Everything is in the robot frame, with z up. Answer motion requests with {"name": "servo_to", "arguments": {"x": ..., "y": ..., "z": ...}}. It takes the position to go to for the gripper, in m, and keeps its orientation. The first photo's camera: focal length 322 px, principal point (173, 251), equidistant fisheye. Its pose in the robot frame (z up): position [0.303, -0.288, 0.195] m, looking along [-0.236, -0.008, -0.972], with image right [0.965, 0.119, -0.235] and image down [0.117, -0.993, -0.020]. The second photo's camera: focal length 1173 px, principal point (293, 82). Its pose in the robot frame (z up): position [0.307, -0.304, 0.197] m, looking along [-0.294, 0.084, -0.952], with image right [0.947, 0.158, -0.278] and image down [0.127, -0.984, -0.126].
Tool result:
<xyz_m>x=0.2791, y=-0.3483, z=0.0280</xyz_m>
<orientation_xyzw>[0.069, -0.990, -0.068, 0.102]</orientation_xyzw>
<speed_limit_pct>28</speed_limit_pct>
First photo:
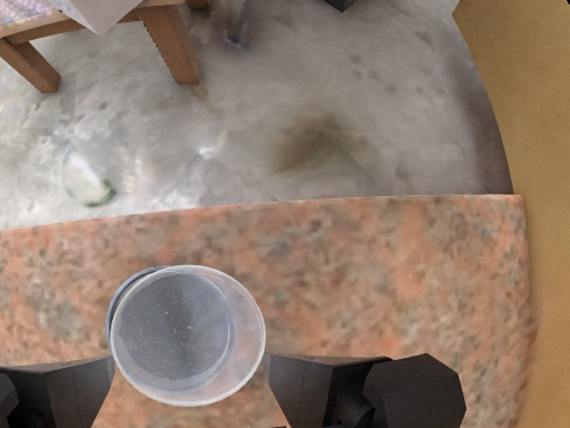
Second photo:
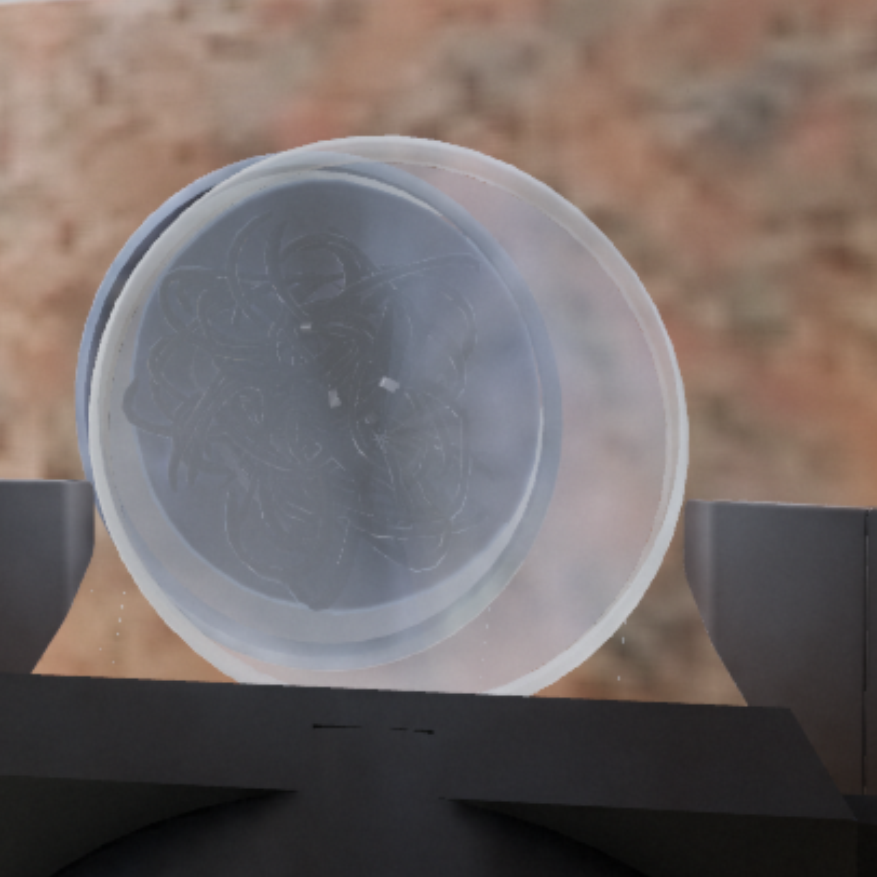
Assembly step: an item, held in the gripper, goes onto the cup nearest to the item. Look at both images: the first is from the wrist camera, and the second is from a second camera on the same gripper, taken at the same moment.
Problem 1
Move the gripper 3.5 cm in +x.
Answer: {"name": "servo_to", "arguments": {"x": 0.3141, "y": -0.3483, "z": 0.0280}}
